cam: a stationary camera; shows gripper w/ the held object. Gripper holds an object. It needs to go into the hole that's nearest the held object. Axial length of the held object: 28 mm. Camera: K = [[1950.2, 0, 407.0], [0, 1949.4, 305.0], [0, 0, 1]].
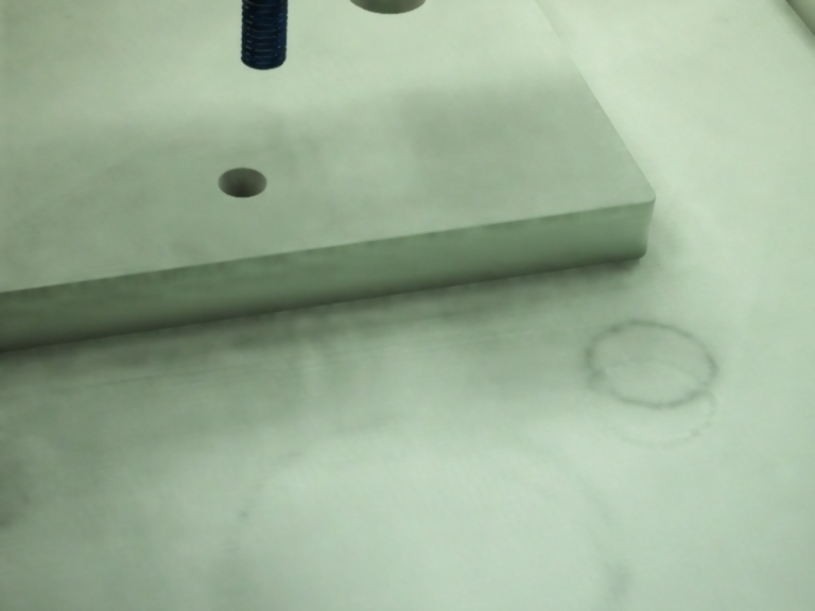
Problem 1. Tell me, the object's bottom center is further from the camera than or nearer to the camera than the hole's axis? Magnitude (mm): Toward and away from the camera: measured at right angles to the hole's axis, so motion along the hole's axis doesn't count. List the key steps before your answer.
Bottom at (263, 59), hole at (242, 182)
Gap along the axis ≈ 27.9 mm
Pushed straight in, it lands at (262, 187)
Its miss has a component of 4.7 px nearer to the camera
Scale that way ≈ 3.28 px/mm
Offset = 4.7 / 3.28 = 1.4 mm
So: Nearer, 1.4 mm
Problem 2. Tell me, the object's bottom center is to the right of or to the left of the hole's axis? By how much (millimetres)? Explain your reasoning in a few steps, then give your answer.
Bottom at (263, 59), hole at (242, 182)
Gap along the axis ≈ 27.9 mm
Pushed straight in, it lands at (262, 187)
Its miss has a component of 20.0 px to the right
Scale that way ≈ 5.44 px/mm
Offset = 20.0 / 5.44 = 3.7 mm
So: Right, 3.7 mm
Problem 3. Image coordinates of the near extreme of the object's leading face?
(263, 71)
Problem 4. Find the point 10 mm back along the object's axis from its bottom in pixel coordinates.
(264, 9)
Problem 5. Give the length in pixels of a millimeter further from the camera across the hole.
3.3
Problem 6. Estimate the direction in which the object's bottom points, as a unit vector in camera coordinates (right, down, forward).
[-0.07, 0.78, 0.62]
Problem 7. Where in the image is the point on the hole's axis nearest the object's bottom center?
(242, 54)
